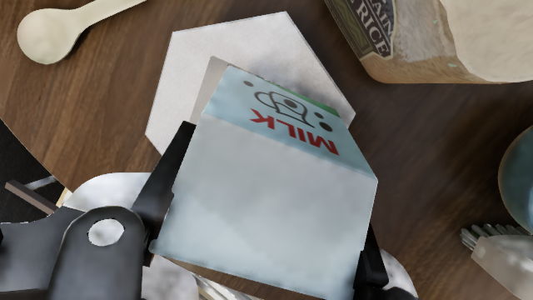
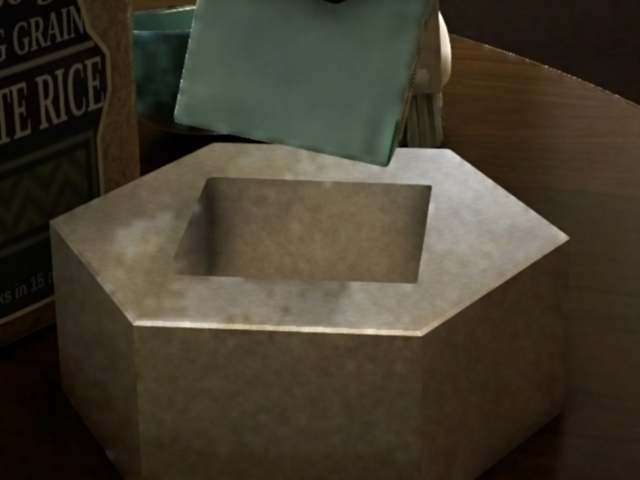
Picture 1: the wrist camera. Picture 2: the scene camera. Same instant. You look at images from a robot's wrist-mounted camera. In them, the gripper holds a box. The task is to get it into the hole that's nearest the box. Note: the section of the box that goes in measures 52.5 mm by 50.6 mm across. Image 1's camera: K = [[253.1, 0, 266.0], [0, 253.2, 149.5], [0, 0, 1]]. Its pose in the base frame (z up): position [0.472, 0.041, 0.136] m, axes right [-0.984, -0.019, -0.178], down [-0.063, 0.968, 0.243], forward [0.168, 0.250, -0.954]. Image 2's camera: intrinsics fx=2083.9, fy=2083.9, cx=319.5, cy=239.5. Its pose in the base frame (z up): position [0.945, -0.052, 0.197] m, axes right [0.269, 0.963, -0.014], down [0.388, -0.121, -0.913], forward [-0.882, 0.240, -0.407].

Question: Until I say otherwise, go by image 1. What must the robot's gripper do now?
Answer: Tilt the box's rear end 9° to the left and 16° toward the top of the picture, pivoting on its leading end. Shift the box 16 mm to the left. Then push it straight in.
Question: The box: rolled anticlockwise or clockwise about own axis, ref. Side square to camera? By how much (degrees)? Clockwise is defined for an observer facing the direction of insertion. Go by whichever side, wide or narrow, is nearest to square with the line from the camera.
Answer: Clockwise, 20°
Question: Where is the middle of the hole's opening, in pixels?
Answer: [240, 124]
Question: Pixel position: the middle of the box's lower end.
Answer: [263, 134]
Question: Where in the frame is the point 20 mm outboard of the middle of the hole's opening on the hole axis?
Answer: [229, 130]
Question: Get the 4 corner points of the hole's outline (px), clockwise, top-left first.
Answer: [210, 54], [310, 98], [268, 188], [180, 147]
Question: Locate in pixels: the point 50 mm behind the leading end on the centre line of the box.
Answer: [260, 206]
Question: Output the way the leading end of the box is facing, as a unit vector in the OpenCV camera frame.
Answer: [0.01, -0.51, 0.86]
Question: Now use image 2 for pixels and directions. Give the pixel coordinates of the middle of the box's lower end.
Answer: [292, 135]
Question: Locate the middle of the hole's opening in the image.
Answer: [306, 227]
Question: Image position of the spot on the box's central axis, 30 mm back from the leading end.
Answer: [318, 11]
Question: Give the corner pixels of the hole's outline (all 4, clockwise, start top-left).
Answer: [207, 176], [433, 183], [417, 283], [165, 275]
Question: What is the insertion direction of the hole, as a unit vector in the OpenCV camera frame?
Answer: [0.01, 0.91, 0.41]
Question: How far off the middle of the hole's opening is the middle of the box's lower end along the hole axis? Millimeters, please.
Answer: 17 mm
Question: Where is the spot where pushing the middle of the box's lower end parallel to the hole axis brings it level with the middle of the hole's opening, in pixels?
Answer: [293, 201]
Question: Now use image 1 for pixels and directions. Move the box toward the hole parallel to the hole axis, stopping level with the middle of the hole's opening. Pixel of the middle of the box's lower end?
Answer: [269, 128]
